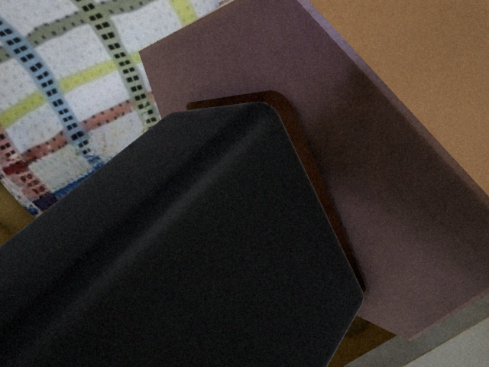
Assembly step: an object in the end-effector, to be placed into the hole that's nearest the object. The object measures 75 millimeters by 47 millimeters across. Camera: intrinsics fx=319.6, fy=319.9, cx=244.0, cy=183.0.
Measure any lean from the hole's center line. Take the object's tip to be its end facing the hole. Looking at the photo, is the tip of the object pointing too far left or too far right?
It's pointing too far left.

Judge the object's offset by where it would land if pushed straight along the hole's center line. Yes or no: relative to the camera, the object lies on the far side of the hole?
No

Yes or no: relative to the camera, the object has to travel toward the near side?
No

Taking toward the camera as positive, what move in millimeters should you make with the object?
-4 mm
